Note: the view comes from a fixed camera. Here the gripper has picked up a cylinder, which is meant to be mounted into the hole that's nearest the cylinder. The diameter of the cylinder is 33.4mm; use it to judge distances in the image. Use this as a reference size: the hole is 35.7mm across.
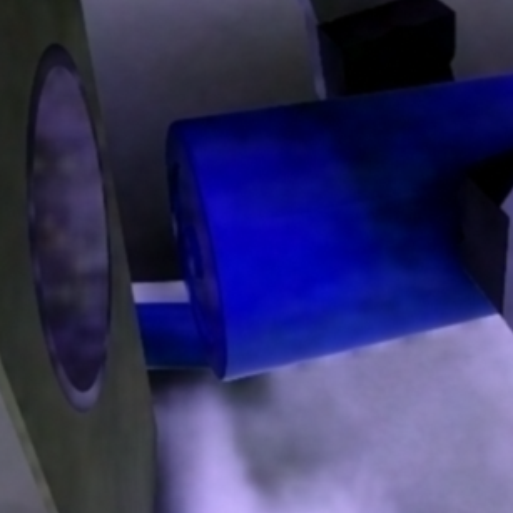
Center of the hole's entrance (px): (79, 231)
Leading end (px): (189, 254)
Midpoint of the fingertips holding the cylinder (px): (455, 196)
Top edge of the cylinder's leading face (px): (163, 123)
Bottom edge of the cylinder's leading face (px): (213, 382)
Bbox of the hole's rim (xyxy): [33, 65, 108, 391]
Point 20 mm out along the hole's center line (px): (256, 221)
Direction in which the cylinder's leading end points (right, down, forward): [-0.95, 0.19, -0.25]
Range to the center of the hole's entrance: 8.0 cm
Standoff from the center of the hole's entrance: 11.6 mm
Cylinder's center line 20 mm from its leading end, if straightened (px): (343, 245)
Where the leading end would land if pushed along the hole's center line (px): (96, 260)
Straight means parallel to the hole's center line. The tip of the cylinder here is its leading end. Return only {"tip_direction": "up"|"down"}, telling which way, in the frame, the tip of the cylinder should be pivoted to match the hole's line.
{"tip_direction": "up"}
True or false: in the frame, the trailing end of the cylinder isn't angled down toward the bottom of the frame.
True
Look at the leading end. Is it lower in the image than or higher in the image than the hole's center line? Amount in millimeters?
3.5 mm lower
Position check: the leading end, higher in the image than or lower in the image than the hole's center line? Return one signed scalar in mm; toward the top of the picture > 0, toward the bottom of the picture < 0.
-3.5
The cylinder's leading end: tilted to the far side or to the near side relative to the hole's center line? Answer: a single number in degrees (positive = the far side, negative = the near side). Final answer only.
-10.3
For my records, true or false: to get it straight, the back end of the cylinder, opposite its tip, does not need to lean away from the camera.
True
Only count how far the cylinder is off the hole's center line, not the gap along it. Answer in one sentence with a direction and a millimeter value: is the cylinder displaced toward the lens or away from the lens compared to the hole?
It is displaced 9.2 mm away from the lens.
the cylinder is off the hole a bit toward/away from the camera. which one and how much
away, 9.2 mm
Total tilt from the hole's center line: 12.7 degrees
